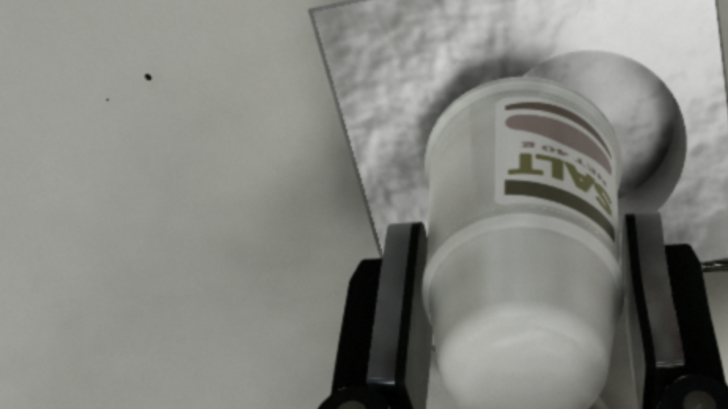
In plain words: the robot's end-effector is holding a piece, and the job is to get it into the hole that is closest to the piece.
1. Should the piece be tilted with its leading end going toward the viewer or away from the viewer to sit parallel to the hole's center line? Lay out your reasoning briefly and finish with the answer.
If it were straight, the piece would be seen about 17° from end-on
It's seen about 30° from end-on
Its back end leans 30 - 17 = 13° away from the viewer, so its leading end points toward the viewer
So: away
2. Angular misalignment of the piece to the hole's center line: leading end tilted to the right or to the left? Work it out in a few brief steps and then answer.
Leading end at [523, 166]
50 mm back along its center line: [520, 304]
If it were straight, that would be at [506, 250]
The difference has a component of 16.0 px to the right
At about 5.55 px/mm, that's 16.0 / 5.55 = 2.9 mm
Its back end leans asin(2.9 / 50) = 3° that way, so its leading end points to the left
So: left
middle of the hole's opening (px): [588, 148]
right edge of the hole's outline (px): [686, 154]
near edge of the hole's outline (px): [596, 50]
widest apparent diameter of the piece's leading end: 196 px
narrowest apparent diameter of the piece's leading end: 169 px
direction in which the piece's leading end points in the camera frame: [0.02, -0.57, 0.82]
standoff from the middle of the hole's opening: 19.8 mm
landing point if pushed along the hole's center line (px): [527, 144]
